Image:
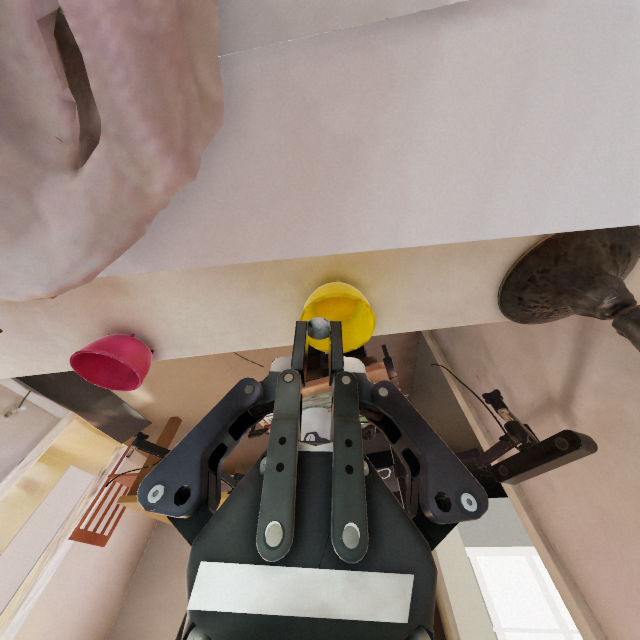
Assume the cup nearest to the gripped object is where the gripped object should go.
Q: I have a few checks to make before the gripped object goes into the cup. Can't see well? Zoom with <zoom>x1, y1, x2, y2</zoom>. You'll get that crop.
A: <zoom>240, 230, 410, 400</zoom>
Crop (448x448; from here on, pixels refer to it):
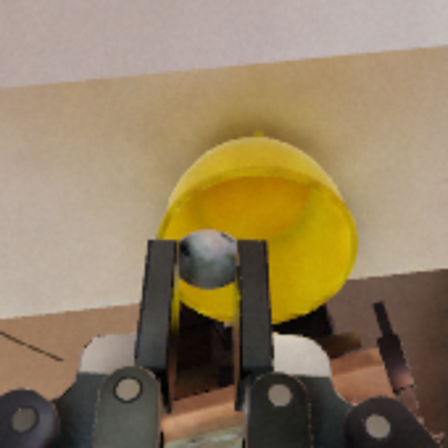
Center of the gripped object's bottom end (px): (208, 251)
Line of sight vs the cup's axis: 40 deg
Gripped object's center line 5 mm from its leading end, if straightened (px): (208, 264)

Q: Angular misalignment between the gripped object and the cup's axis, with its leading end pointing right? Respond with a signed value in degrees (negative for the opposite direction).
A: 1
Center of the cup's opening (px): (256, 255)

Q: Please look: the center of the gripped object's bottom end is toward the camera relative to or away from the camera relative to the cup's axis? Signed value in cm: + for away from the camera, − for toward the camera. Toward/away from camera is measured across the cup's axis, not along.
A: -1.19

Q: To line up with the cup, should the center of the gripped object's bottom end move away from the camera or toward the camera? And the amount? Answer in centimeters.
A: 1.19 cm away
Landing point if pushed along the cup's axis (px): (209, 223)
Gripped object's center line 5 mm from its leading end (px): (208, 264)
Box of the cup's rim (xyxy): [163, 176, 350, 319]
